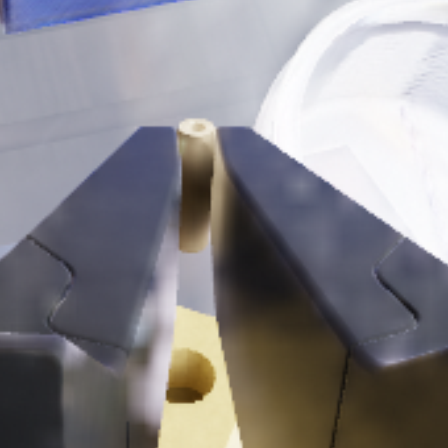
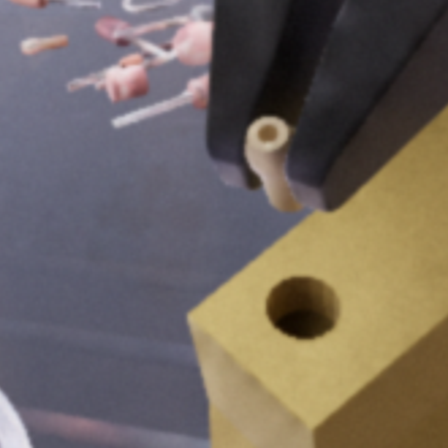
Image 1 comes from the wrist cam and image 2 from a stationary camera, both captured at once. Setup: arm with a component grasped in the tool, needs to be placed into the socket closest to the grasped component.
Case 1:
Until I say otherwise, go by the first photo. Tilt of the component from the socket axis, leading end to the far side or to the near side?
near side
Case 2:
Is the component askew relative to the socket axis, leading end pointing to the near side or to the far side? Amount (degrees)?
12° to the near side
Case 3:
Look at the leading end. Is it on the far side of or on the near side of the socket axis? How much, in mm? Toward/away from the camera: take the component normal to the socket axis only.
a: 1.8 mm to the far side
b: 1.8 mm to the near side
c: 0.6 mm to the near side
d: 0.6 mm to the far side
d
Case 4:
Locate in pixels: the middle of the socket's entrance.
(181, 375)
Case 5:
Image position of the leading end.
(191, 244)
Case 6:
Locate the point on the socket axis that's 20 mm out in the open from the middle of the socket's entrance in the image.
(187, 280)
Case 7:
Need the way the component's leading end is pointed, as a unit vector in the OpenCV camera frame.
[0.00, 0.92, 0.39]
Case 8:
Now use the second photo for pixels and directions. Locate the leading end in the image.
(290, 197)
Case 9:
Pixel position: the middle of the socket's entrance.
(302, 306)
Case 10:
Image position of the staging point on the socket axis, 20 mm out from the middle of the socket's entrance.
(296, 222)
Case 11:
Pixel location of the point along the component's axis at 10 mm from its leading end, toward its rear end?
(276, 158)
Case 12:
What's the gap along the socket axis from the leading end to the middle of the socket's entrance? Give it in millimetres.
25.9 mm
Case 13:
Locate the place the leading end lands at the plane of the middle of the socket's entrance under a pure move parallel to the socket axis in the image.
(299, 310)
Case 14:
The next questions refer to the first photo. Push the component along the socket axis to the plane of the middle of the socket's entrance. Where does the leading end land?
(183, 372)
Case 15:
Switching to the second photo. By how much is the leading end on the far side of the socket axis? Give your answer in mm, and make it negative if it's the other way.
-0.4
